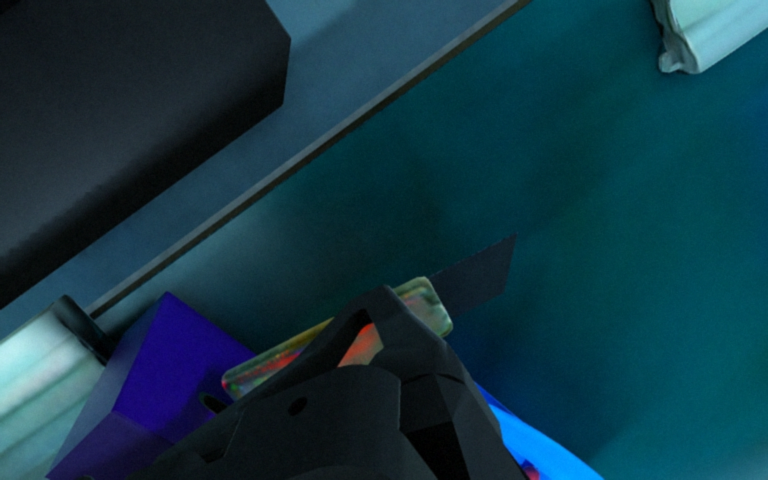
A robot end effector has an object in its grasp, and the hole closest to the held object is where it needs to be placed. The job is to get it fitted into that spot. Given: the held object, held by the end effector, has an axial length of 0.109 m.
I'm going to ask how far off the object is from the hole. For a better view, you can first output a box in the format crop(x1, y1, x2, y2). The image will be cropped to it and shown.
crop(0, 70, 410, 480)
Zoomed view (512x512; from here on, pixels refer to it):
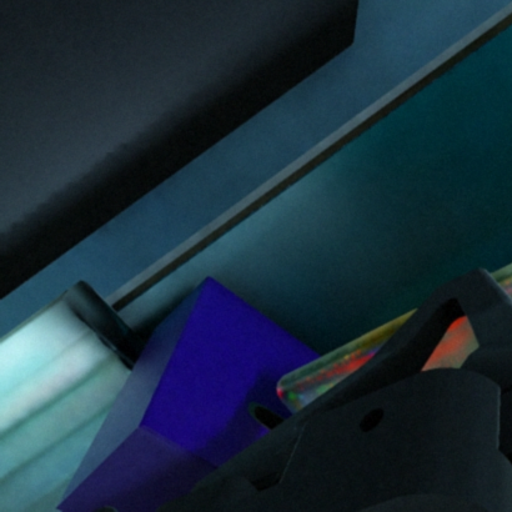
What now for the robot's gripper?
Swing the object's tail end 17° toward the top of the picture and 3° away from the viewer, pivoting on its leading end. Move the object 2.6 mm toward the bottom of the picture and 0.8 mm toward the viewer. Then guide it straight in.
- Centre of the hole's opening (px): [291, 433]
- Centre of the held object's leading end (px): [299, 413]
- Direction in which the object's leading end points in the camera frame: [-0.89, 0.46, 0.10]
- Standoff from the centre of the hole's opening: 5.1 mm
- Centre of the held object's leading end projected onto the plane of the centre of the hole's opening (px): [286, 425]
